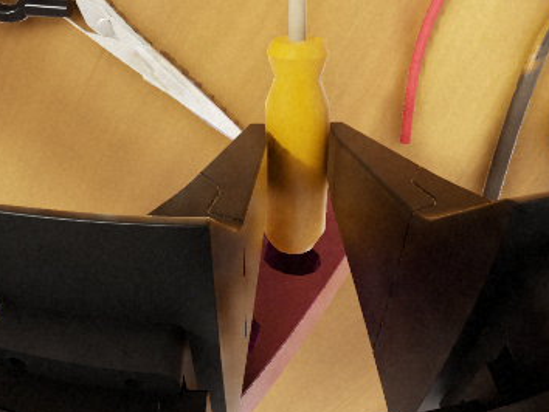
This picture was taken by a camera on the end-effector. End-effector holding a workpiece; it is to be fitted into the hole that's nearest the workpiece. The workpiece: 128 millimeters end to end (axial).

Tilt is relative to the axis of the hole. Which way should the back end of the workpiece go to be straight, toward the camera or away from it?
Away from the camera, by 5°.
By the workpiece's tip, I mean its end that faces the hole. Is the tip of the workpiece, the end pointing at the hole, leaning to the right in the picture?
Yes
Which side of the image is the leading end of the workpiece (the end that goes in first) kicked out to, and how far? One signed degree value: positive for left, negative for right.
-11°
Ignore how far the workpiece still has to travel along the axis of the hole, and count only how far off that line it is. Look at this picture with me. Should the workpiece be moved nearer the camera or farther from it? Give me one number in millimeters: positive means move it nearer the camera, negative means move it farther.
-8.4 mm
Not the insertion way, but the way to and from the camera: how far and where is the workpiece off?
8.4 mm too close to the camera
